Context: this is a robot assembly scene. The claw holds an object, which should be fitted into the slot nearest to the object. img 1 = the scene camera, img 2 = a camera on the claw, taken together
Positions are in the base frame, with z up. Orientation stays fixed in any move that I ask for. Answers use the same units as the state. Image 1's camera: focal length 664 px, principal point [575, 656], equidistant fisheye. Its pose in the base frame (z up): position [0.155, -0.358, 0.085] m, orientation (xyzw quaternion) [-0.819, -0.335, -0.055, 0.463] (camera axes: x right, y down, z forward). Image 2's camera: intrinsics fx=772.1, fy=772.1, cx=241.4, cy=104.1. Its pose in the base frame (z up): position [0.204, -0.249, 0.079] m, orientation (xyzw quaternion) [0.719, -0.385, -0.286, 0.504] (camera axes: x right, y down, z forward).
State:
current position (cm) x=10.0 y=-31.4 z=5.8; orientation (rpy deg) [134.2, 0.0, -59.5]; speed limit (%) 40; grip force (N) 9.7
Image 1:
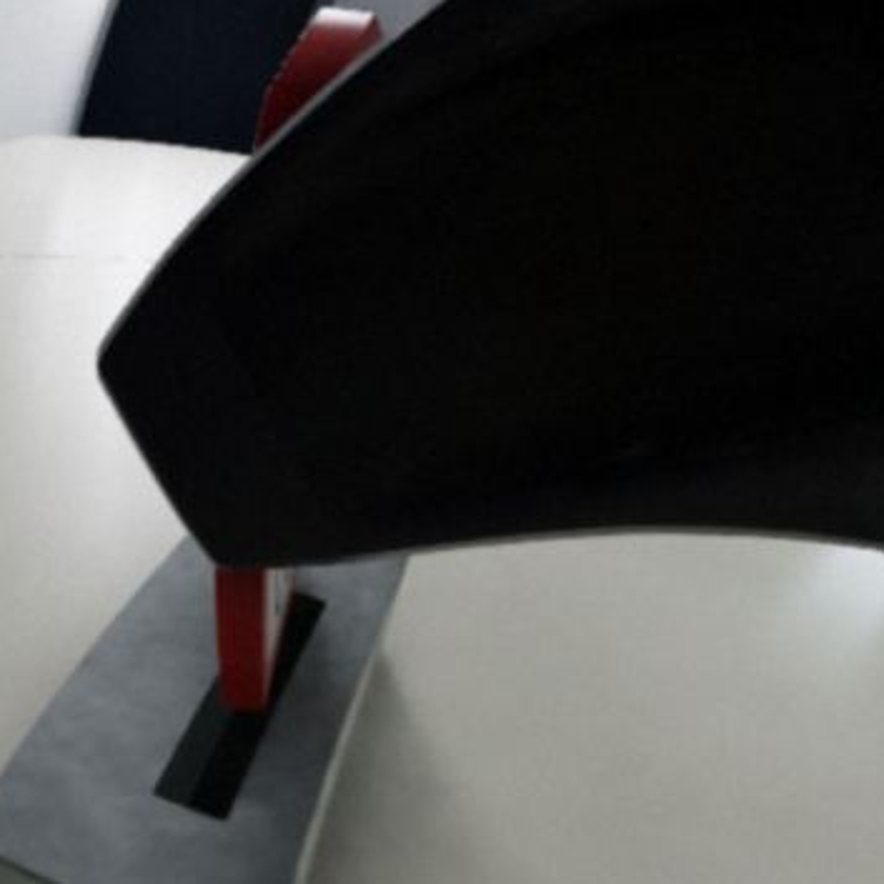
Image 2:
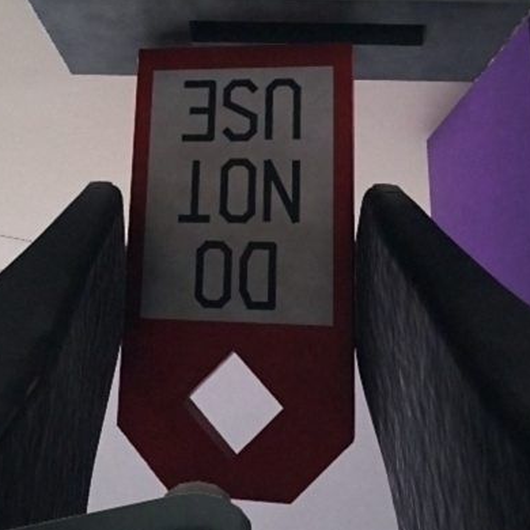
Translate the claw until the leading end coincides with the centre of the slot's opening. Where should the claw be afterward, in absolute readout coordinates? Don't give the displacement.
x=10.7 y=-32.2 z=5.6
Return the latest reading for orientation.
[134.2, 0.0, -59.5]
